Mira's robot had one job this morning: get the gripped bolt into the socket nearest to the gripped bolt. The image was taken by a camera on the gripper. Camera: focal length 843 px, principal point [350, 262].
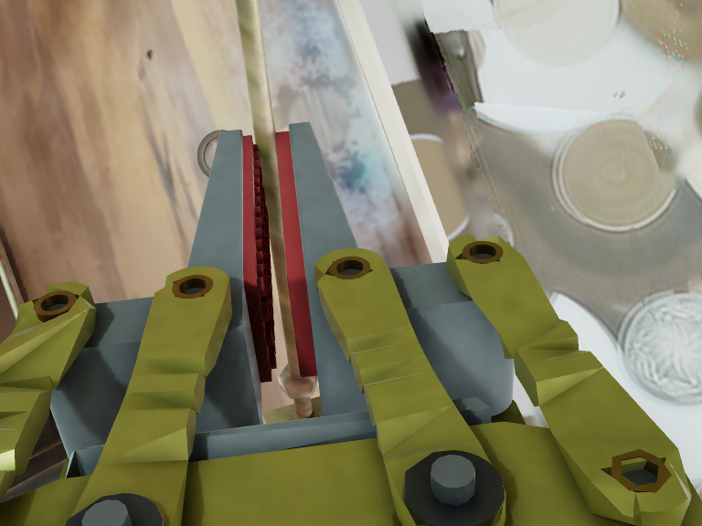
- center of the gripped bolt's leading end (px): [303, 412]
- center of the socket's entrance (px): [304, 424]
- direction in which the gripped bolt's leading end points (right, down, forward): [0.06, 0.80, 0.60]
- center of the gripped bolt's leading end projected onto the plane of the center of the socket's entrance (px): [304, 416]
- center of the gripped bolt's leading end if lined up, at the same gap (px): [303, 420]

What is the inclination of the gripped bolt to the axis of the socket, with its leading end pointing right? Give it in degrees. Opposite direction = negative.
-1

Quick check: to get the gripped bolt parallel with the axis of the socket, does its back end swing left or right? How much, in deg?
left, 1 degree

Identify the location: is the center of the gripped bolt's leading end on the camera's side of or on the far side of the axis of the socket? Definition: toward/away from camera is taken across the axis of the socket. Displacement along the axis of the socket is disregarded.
far side

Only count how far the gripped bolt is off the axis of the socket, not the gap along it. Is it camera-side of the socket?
No.

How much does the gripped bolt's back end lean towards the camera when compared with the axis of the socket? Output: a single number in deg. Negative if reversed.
6
